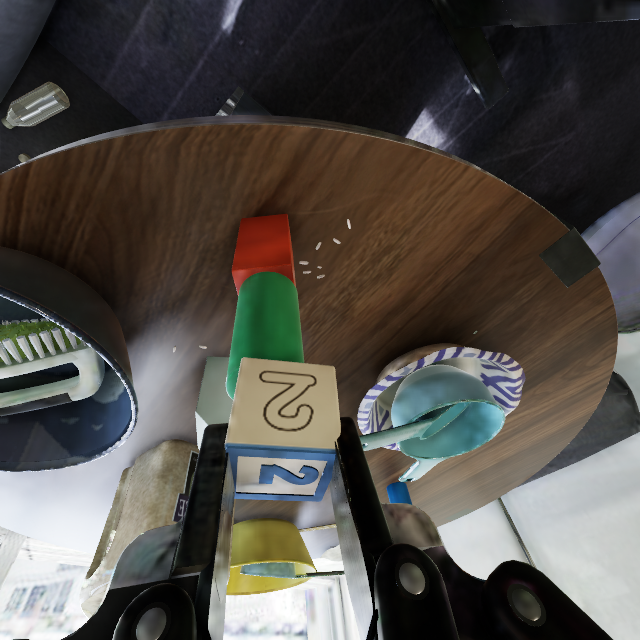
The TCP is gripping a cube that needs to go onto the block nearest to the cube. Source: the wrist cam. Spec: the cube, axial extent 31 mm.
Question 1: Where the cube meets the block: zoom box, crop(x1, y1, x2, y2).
crop(210, 320, 430, 540)
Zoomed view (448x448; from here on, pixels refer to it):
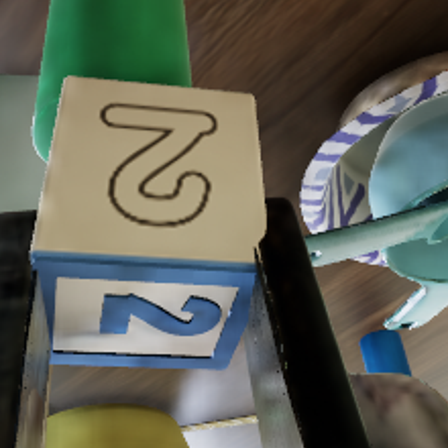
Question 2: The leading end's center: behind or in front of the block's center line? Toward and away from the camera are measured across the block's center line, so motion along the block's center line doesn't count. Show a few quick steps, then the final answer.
Leading end at [150, 142], block at [115, 141]
Gap along the axis ≈ 2.4 mm
Pushed straight on, it lands at [150, 131]
Its miss has a component of 9.3 px toward the viewer
Scale that way ≈ 3.6 px/mm
Offset = 9.3 / 3.6 = 2.6 mm
Answer: in front
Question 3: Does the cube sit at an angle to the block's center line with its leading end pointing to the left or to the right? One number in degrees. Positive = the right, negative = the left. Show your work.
Leading end at [150, 142]
30 mm back along its center line: [141, 314]
If it were straight, that would be at [155, 314]
The difference has a component of 14.4 px to the left
At about 7.22 px/mm, that's 14.4 / 7.22 = 2.0 mm
Its tail end leans asin(2.0 / 30) = 4° that way, so its leading end points to the right
Answer: 4
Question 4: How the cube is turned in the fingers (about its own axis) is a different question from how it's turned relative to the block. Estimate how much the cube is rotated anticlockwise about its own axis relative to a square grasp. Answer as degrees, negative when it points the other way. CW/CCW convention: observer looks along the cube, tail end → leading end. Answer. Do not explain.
-6
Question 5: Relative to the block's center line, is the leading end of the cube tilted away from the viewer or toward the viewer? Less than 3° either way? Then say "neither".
neither
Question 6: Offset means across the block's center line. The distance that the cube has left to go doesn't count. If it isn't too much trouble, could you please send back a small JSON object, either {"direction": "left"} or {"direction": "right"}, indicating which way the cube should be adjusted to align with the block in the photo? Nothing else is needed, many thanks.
{"direction": "left"}
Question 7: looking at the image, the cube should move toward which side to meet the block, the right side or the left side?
the left side
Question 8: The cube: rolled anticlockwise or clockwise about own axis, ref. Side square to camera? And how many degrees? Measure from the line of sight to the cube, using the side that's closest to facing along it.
clockwise, 5°
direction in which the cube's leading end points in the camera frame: [-0.04, -0.64, 0.77]
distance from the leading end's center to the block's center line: 6.7 mm
